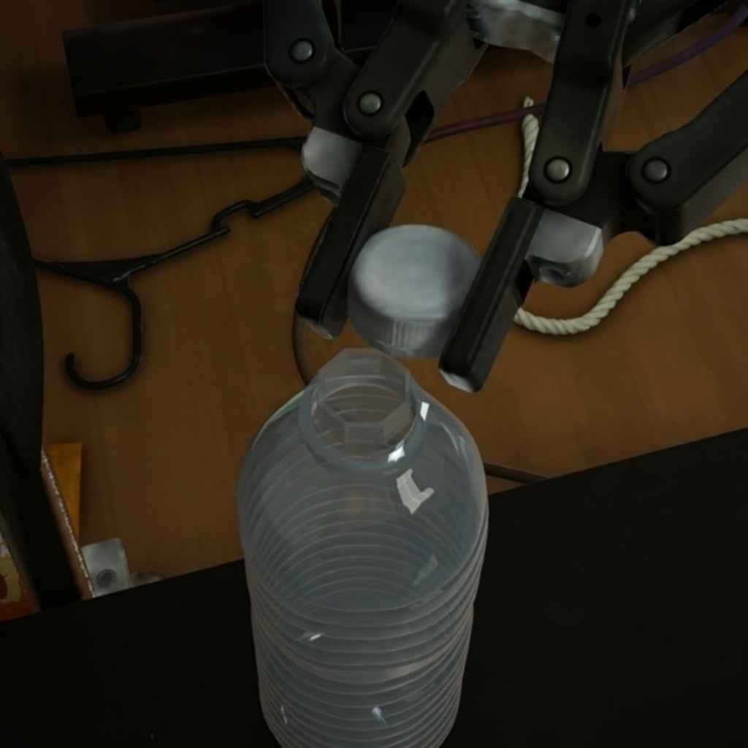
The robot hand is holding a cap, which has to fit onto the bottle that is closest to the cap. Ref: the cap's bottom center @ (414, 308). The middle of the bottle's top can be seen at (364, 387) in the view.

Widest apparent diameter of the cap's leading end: 135 px
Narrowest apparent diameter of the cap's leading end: 99 px
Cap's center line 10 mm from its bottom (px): (417, 276)
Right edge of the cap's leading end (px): (481, 312)
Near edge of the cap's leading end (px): (413, 360)
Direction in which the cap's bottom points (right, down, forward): [-0.04, 0.64, 0.77]
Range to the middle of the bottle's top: 34.7 cm
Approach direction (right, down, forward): [-0.01, 0.54, 0.84]
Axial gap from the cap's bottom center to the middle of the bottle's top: 35.5 mm
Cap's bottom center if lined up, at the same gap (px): (365, 297)
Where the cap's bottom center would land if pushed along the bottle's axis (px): (409, 397)
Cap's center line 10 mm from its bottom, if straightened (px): (416, 280)
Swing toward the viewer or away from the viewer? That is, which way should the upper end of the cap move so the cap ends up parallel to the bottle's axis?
Toward
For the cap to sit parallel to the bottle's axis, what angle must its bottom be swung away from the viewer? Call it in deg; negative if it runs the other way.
+7.1
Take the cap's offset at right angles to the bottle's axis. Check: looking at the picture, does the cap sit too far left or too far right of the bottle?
Too far right
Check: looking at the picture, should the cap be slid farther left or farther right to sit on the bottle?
Farther left
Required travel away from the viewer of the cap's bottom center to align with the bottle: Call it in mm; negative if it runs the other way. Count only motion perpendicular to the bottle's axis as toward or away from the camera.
+2.5
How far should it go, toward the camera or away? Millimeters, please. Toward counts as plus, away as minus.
-2.5 mm
